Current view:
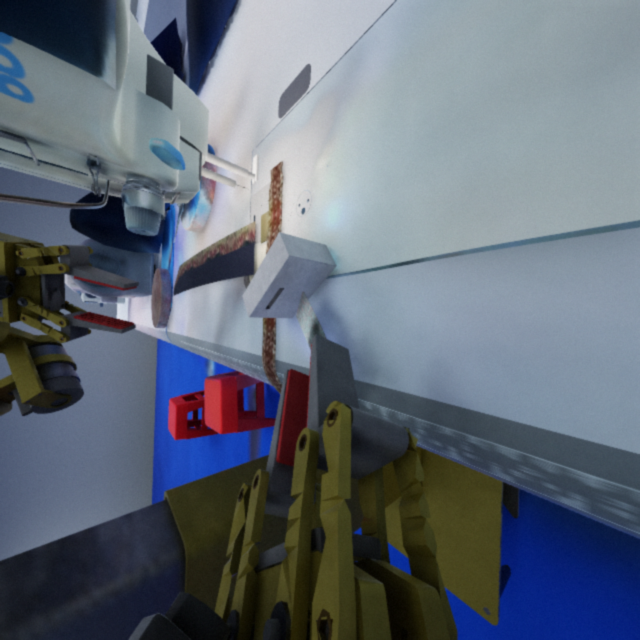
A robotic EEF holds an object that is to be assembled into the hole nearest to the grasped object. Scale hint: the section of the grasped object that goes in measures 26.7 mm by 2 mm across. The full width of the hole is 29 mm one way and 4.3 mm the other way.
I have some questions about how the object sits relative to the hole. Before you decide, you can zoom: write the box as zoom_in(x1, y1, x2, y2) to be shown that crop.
zoom_in(260, 240, 390, 370)
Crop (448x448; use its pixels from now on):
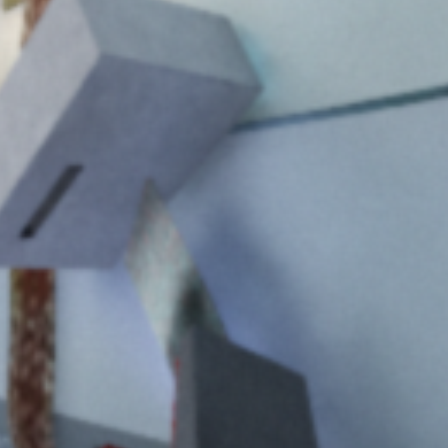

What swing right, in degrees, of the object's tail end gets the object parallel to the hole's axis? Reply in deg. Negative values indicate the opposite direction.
+1

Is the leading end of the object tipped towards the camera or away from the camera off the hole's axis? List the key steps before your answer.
If it were straight, the object would be seen about 59° from end-on
It's seen about 45° from end-on
Its tail end leans 59 - 45 = 14° towards the camera, so its leading end points away from the camera
=> Away

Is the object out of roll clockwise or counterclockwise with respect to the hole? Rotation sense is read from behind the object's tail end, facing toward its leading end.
Counterclockwise
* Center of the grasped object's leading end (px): [136, 220]
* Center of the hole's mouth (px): [49, 203]
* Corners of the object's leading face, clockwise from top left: [146, 178], [151, 178], [128, 260], [122, 260]
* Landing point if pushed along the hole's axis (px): [119, 176]
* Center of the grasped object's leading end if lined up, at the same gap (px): [64, 249]
